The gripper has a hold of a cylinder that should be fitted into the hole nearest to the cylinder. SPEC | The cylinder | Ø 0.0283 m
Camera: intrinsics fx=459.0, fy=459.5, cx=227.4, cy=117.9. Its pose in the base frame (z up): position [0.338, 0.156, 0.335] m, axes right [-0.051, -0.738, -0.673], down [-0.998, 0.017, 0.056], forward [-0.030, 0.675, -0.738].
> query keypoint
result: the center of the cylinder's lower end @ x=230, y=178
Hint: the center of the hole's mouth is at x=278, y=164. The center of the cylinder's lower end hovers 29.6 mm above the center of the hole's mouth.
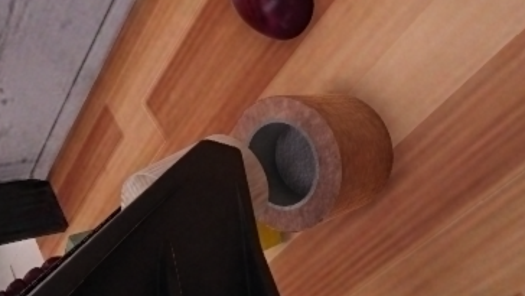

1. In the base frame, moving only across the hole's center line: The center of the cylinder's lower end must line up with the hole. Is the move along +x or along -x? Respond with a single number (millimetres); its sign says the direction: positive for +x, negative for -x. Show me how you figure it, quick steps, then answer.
Move down in the image ≈ -1.1 mm, along [-0.97, -0.23, 0.00]
Move farther from the camera ≈ 3.4 mm, along [-0.23, 0.97, 0.00]
x: -1.1 × -0.97 + 3.4 × -0.23 = 0.3 mm
Final answer: 0.3

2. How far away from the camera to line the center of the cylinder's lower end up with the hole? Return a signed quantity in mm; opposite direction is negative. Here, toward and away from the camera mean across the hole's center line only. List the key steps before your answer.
Leading end at x=230, y=178, hole at x=278, y=164
Gap along the axis ≈ 29.6 mm
Pushed straight in, it lands at x=287, y=165
Its miss has a component of 7.9 px closer to the camera
Scale that way ≈ 2.31 px/mm
Offset = 7.9 / 2.31 = 3.4 mm
Final answer: 3.4

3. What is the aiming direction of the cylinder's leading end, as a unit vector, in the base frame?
[0.24, 0.02, -0.97]

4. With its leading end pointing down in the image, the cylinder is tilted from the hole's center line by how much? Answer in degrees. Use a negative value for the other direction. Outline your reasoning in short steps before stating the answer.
Leading end at x=230, y=178
10 mm back along its center line: x=208, y=192
If it were straight, that would be at x=206, y=184
The difference has a component of 8.6 px down in the image
At about 3.57 px/mm, that's 8.6 / 3.57 = 2.4 mm
Its tail end leans asin(2.4 / 10) = 14° that way, so its leading end points up in the image
Final answer: -14

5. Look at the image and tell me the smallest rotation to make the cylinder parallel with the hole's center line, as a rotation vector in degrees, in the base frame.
[-1, 14, 0]

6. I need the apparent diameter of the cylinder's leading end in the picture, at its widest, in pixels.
95

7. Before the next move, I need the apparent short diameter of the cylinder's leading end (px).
64

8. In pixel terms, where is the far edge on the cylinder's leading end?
x=199, y=184

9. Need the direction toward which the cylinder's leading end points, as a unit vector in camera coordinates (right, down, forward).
[0.62, -0.30, 0.72]

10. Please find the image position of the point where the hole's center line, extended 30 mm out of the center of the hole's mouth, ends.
x=220, y=177

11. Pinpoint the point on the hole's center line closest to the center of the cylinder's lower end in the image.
x=221, y=176
